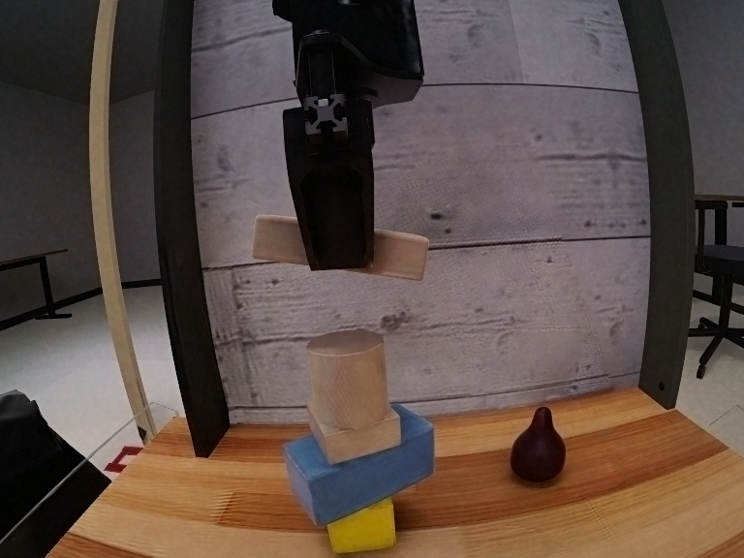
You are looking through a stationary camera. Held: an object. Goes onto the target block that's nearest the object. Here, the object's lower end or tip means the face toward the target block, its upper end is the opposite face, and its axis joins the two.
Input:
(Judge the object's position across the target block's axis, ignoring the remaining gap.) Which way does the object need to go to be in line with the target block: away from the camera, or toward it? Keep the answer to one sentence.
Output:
It needs to go toward the camera.
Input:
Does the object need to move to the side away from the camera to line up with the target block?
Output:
No
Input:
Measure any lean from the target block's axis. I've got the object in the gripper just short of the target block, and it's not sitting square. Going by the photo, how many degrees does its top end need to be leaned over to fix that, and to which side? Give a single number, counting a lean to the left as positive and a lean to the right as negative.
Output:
13°
